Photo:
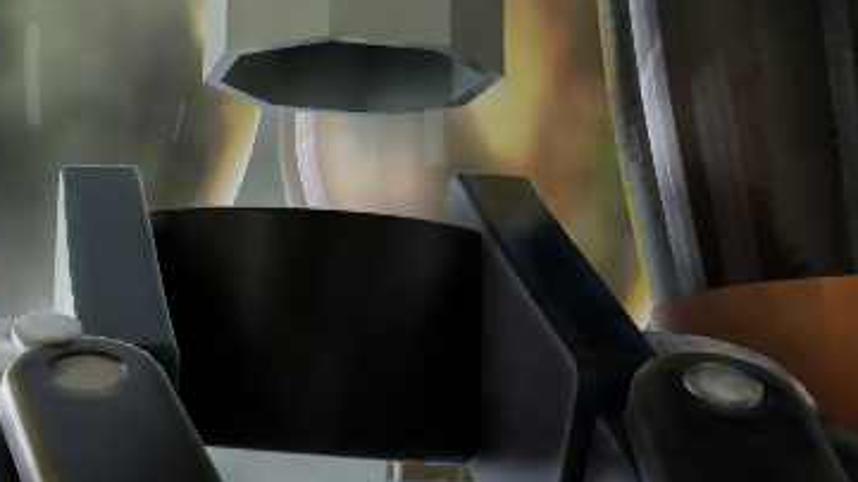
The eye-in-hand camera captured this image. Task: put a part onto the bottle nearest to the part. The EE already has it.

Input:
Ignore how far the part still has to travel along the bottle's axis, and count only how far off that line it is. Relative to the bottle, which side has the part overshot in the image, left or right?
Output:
Left

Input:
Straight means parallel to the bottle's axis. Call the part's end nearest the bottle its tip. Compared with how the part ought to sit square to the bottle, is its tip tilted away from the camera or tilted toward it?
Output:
Toward it

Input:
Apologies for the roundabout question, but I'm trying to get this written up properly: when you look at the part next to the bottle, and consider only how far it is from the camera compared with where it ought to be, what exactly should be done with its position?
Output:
Move it closer to the camera
